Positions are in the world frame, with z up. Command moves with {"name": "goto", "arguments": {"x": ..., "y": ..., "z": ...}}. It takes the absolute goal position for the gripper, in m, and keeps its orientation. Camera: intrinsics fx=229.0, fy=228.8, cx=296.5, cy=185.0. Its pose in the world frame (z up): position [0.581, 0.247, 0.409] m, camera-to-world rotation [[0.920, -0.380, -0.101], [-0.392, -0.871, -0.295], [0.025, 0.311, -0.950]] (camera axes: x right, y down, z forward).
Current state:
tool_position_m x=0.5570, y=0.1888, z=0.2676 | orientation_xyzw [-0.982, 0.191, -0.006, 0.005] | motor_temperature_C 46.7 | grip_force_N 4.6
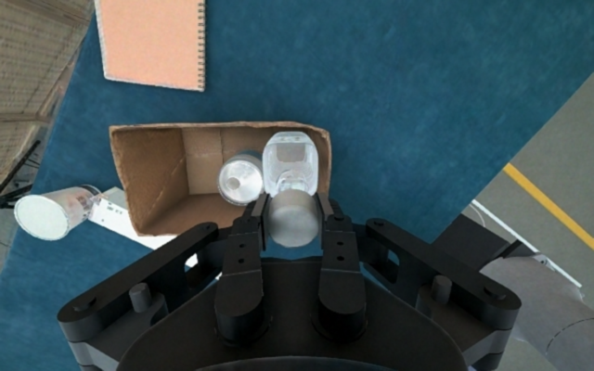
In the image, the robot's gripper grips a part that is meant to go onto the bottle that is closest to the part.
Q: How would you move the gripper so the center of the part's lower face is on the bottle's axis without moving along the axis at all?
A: {"name": "goto", "arguments": {"x": 0.5579, "y": 0.1910, "z": 0.2676}}
